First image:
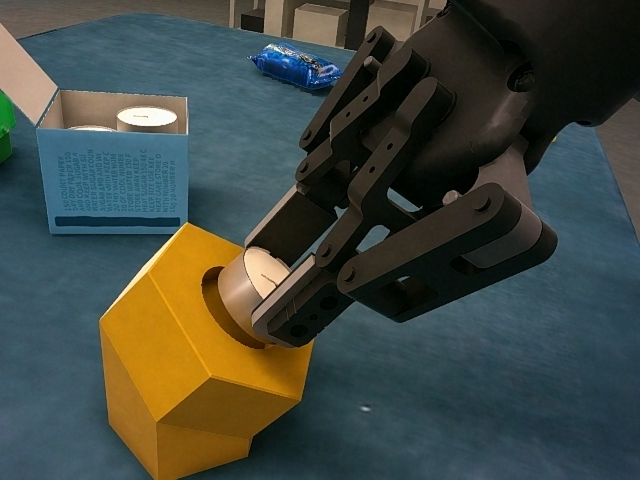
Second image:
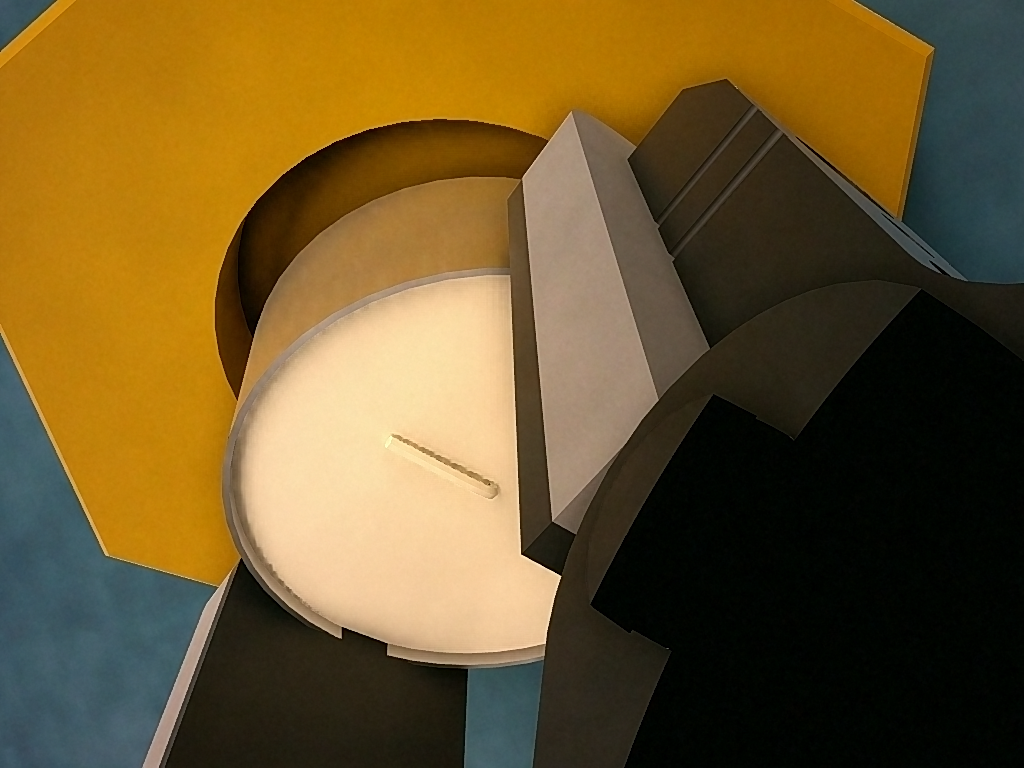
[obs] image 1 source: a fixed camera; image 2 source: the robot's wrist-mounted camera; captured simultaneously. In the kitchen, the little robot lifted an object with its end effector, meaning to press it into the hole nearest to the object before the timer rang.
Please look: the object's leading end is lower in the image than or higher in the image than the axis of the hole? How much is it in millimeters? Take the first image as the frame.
lower, 2.5 mm
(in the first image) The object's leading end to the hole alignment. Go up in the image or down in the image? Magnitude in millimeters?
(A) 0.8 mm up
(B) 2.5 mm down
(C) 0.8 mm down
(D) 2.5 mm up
D
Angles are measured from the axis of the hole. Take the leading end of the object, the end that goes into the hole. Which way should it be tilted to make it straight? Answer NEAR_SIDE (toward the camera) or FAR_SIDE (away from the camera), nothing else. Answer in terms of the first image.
FAR_SIDE
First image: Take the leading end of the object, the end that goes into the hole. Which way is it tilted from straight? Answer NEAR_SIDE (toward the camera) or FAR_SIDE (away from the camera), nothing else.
NEAR_SIDE
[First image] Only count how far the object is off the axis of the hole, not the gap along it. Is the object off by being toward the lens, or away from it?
Away from the lens, 1.6 mm.
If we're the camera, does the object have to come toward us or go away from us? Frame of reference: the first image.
toward us
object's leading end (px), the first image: [252, 305]
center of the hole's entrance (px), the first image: [242, 306]
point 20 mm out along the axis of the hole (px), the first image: [274, 277]
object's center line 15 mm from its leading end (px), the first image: [278, 284]
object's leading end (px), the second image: [478, 383]
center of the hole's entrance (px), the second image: [450, 347]
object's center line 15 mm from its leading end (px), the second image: [493, 501]
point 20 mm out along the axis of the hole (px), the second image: [444, 501]
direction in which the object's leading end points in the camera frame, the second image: [-0.10, -0.57, 0.81]
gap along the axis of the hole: 3.1 mm
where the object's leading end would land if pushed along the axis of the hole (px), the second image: [477, 364]
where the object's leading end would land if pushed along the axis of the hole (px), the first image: [247, 309]
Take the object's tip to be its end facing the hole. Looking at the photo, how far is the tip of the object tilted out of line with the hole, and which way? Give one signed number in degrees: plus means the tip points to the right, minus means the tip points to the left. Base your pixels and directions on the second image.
-4°
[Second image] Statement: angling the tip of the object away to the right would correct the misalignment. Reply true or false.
true
